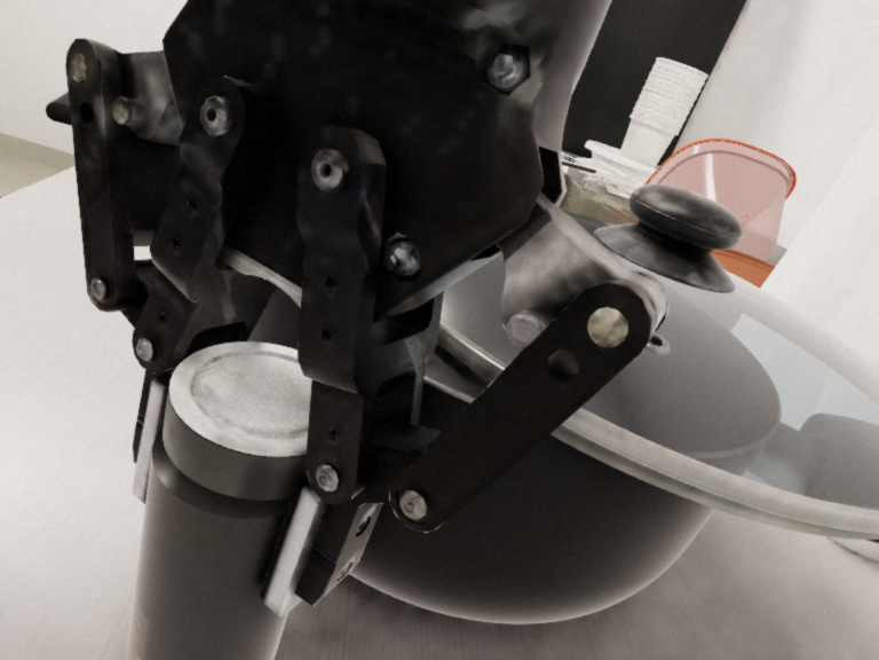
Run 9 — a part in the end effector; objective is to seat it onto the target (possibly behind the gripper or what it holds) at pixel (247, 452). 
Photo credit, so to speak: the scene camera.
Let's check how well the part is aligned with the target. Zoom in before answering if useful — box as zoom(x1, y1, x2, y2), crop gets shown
zoom(70, 310, 400, 640)
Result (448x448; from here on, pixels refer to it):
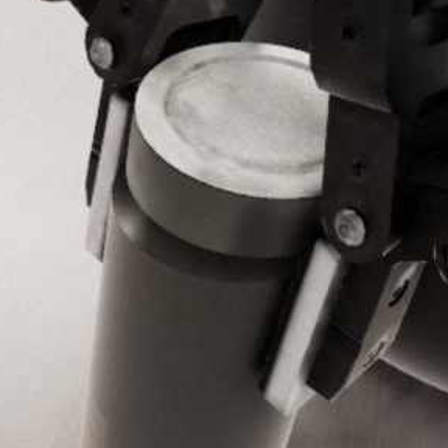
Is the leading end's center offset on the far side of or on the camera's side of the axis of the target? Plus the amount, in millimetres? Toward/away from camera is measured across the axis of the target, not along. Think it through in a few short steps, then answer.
Leading end at (257, 168), target at (241, 192)
Gap along the axis ≈ 5.2 mm
Pushed straight on, it lands at (252, 191)
Its miss has a component of 3.4 px away from the camera
Scale that way ≈ 3.95 px/mm
Offset = 3.4 / 3.95 = 0.9 mm
So: far side, 0.9 mm
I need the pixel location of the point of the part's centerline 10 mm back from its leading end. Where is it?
(268, 122)
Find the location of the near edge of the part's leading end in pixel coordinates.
(237, 257)
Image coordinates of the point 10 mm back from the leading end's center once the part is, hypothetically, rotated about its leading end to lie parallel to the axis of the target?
(268, 122)
